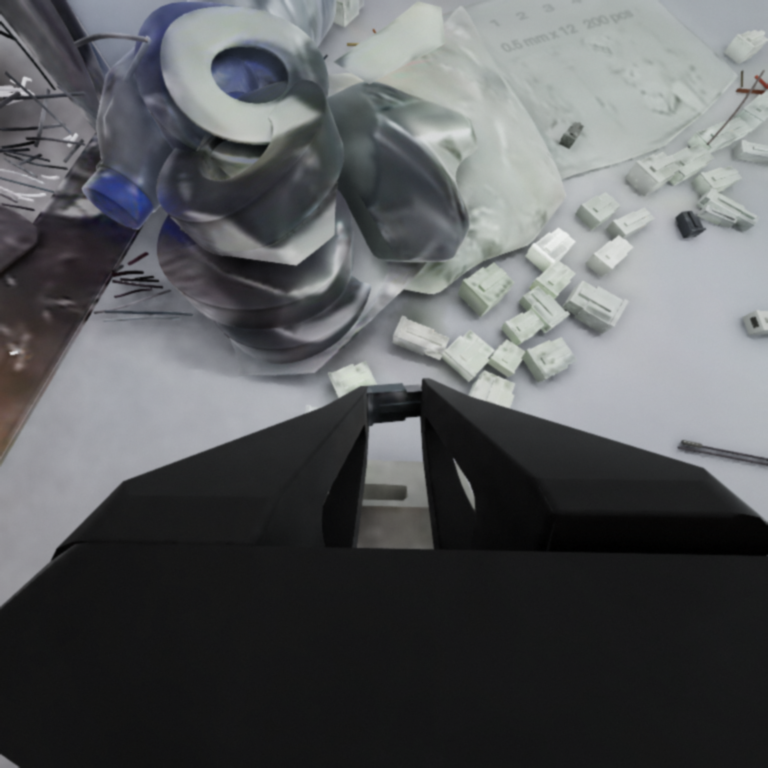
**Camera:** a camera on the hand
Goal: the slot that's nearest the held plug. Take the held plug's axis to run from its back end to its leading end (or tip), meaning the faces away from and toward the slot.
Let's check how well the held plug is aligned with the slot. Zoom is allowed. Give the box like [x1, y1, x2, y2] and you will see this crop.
[290, 360, 490, 560]
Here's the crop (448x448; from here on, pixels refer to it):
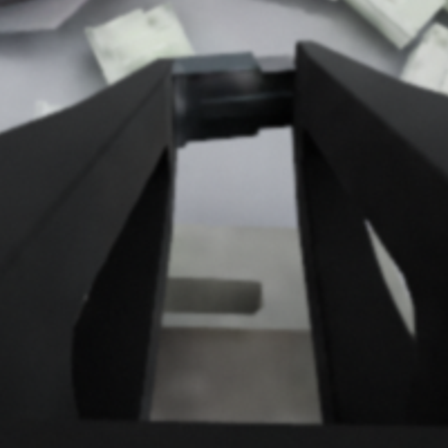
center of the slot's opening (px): (194, 294)
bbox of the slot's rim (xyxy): [122, 276, 264, 315]
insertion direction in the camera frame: [-0.03, 0.97, 0.24]
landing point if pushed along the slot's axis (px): (226, 295)

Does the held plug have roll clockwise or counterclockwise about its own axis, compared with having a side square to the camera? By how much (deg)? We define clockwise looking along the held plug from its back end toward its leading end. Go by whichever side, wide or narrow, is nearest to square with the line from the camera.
counterclockwise, 13 degrees

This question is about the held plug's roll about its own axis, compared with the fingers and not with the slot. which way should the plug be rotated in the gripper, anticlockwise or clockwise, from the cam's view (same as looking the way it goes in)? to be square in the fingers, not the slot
clockwise

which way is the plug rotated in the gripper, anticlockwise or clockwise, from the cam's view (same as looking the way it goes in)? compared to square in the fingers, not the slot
anticlockwise

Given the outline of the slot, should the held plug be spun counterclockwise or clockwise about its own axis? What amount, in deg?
clockwise, 11 degrees

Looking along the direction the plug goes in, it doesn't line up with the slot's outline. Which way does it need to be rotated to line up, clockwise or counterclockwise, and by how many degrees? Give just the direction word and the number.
clockwise 11

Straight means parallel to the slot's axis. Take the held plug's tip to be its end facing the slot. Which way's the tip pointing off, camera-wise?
Away from the camera.

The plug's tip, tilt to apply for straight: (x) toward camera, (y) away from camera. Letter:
x
